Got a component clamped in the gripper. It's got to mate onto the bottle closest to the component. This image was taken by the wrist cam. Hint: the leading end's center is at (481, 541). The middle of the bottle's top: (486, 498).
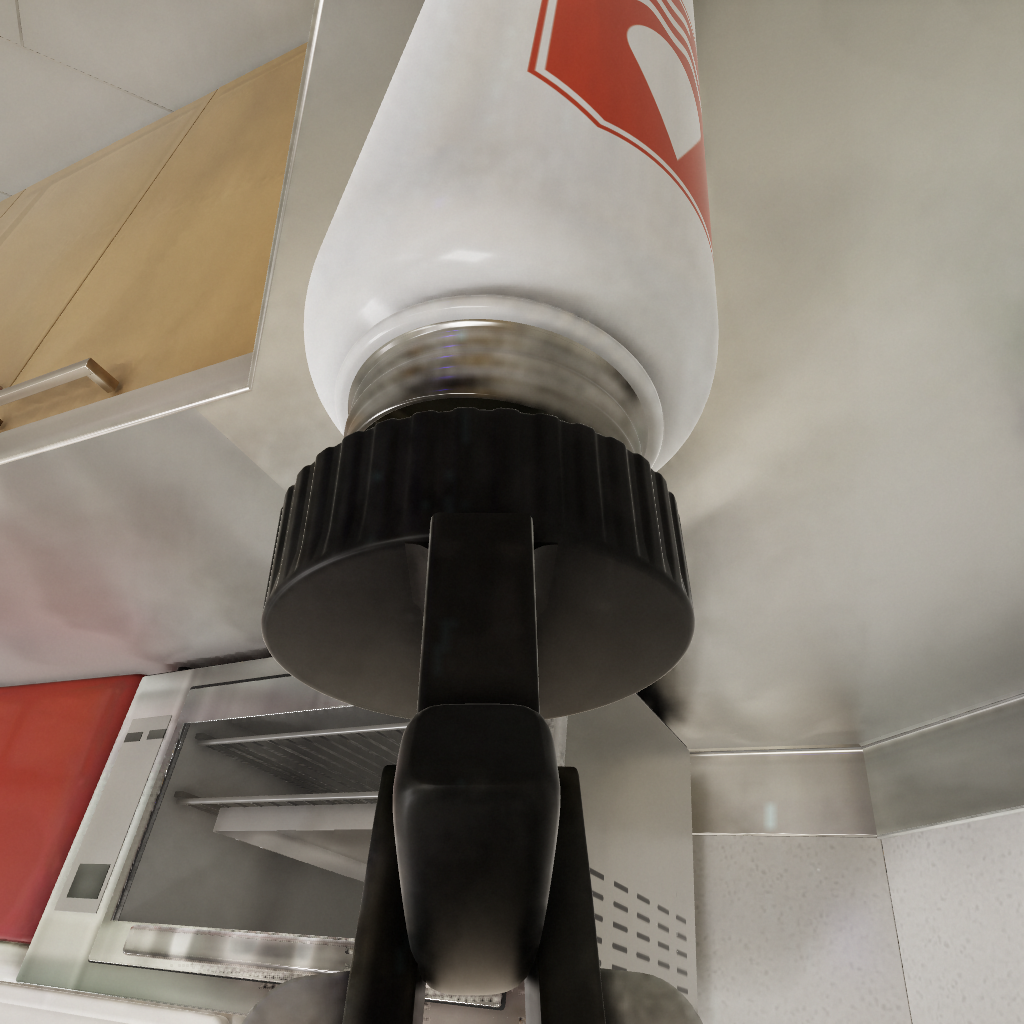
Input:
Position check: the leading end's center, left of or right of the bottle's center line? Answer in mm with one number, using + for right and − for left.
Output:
0

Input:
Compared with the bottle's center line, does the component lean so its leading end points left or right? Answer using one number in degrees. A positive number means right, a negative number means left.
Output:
-7

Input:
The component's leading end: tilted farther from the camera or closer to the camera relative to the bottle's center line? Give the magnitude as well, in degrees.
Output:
1 deg farther

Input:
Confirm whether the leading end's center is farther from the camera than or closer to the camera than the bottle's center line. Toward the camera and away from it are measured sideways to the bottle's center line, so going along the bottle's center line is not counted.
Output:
closer

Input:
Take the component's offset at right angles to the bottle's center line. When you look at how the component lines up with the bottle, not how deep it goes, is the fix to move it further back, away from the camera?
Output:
Yes

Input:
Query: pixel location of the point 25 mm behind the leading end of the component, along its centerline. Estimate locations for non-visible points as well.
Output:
(480, 673)

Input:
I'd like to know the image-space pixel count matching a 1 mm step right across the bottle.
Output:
5.2

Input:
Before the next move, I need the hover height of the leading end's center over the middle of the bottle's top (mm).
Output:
13

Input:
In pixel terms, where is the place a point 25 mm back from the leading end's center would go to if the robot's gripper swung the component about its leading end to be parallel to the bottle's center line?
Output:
(460, 673)

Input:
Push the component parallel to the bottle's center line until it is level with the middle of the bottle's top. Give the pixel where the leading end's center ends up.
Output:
(490, 483)
